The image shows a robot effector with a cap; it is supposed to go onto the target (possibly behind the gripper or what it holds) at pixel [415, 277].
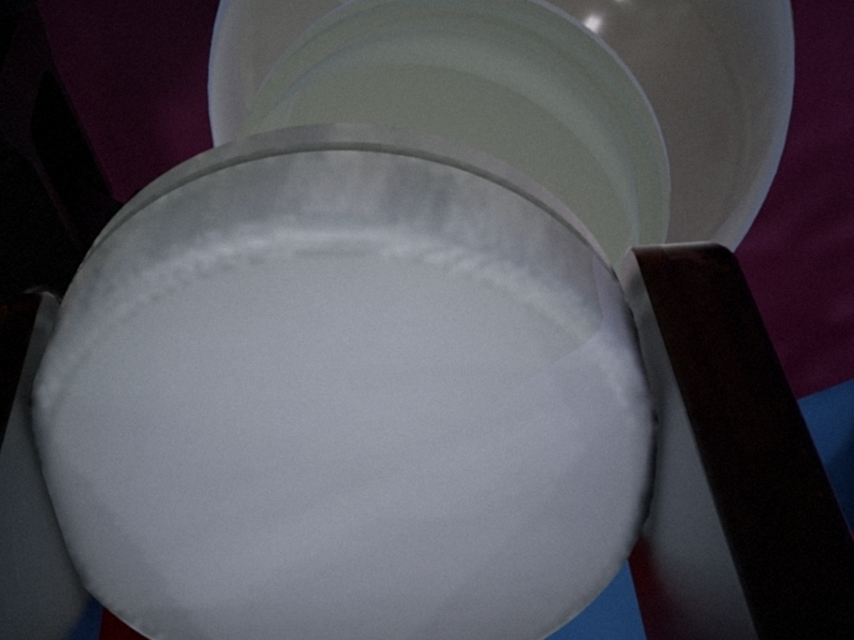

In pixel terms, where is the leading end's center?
[348, 380]
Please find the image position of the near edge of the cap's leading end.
[452, 137]
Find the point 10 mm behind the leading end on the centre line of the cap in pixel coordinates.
[344, 479]
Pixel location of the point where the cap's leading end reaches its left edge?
[64, 304]
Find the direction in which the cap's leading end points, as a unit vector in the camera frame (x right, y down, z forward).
[0.00, -0.59, 0.81]
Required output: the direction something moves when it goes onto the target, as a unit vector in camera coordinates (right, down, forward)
[0.20, -0.48, 0.86]
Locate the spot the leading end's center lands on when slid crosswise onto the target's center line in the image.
[373, 383]
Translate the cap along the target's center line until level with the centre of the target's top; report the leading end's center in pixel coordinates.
[394, 275]
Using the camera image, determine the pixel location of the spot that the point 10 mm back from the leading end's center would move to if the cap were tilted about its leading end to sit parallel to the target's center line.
[312, 462]
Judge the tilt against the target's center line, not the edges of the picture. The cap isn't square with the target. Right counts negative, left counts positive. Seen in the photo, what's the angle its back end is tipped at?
-13°
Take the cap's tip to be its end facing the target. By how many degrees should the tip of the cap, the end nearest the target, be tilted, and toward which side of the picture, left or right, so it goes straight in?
13° to the right
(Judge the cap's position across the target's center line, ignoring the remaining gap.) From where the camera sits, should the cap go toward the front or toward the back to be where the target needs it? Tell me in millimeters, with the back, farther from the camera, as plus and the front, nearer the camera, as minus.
-0.6 mm
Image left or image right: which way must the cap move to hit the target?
Image right
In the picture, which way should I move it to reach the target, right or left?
right
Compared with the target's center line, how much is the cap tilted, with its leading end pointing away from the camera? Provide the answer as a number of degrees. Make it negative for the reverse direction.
-3
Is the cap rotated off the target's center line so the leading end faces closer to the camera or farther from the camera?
Closer
